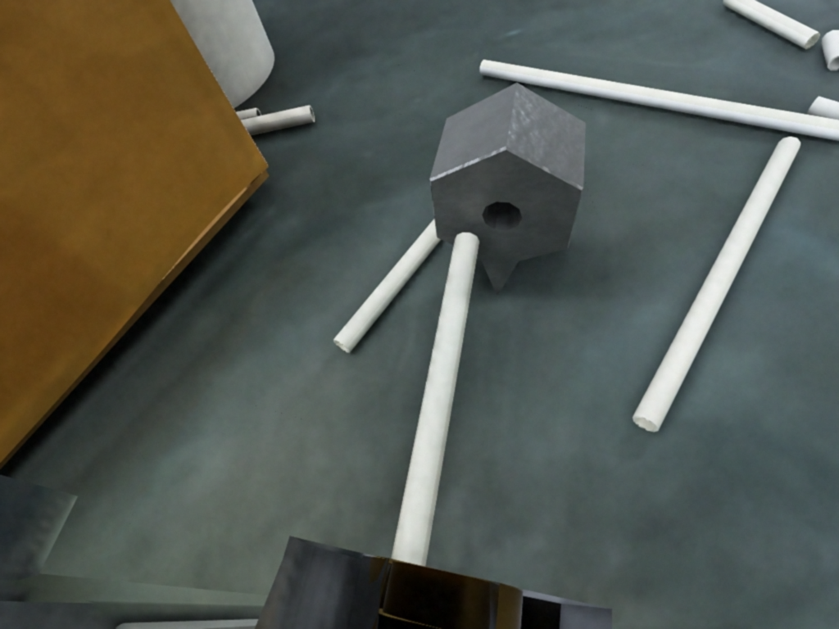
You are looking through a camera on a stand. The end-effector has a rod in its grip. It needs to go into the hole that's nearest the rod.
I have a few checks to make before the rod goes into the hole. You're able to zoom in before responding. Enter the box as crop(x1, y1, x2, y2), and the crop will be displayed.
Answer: crop(380, 160, 560, 340)
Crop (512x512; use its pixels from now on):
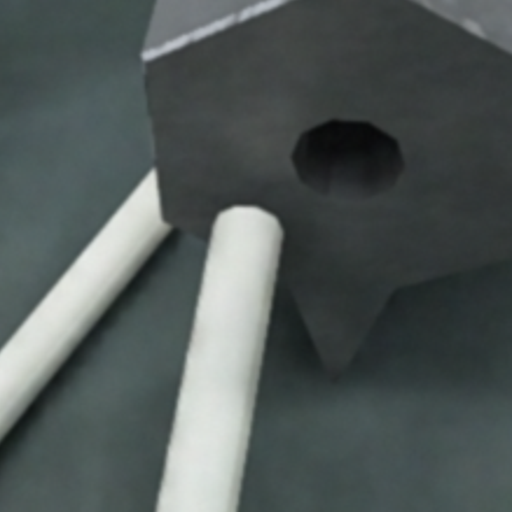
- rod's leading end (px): x=248, y=229
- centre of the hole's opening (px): x=347, y=161
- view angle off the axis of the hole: 46 deg
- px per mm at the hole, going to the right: 13.5
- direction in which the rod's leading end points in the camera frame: [0.19, -0.85, 0.49]
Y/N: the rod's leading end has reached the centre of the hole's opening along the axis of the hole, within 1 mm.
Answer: no
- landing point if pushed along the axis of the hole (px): x=256, y=190
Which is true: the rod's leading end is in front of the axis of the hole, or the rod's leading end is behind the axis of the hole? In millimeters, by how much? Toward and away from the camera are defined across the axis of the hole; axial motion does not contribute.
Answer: behind, 4.6 mm
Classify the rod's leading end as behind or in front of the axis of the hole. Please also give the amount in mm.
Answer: behind, 4.6 mm
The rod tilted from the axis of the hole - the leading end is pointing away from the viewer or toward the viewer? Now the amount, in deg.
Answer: toward, 1 deg
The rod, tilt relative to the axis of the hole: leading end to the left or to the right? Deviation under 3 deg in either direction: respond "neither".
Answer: neither
